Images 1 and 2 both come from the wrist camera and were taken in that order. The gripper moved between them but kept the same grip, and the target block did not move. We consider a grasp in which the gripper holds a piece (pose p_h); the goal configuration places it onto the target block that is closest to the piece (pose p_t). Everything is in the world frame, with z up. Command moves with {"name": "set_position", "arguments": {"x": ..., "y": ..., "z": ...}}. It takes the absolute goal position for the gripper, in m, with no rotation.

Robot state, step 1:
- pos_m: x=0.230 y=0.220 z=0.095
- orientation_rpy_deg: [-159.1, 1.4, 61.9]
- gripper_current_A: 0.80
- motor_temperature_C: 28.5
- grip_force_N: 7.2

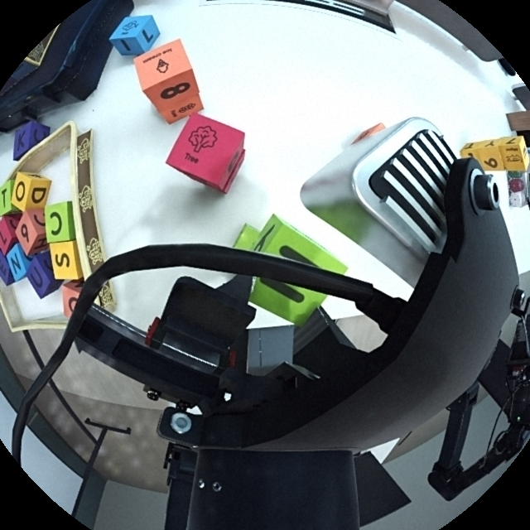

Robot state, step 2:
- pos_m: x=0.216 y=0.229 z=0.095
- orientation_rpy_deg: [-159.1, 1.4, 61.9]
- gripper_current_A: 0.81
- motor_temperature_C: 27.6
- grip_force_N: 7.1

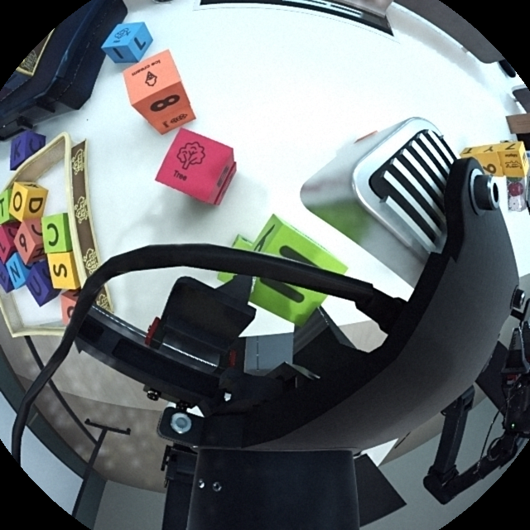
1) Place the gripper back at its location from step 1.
{"name": "set_position", "arguments": {"x": 0.230, "y": 0.220, "z": 0.095}}
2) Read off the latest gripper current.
0.81 A
